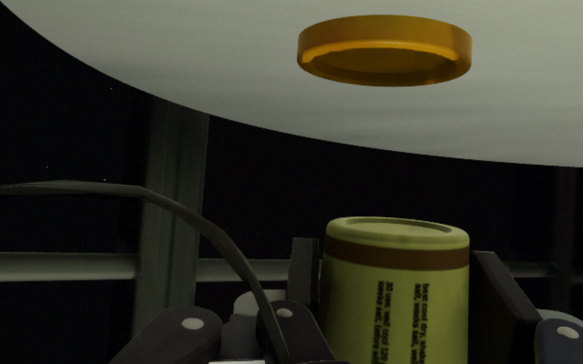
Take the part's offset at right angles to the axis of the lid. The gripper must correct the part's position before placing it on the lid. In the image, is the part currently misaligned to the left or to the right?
To the right
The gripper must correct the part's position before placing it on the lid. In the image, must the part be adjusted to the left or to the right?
To the left
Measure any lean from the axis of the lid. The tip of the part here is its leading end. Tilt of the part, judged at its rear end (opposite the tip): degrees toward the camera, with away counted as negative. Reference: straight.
-7°
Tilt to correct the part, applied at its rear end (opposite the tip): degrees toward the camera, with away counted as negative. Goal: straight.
7°
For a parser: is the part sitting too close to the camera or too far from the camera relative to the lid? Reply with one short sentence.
It is too close to the camera.
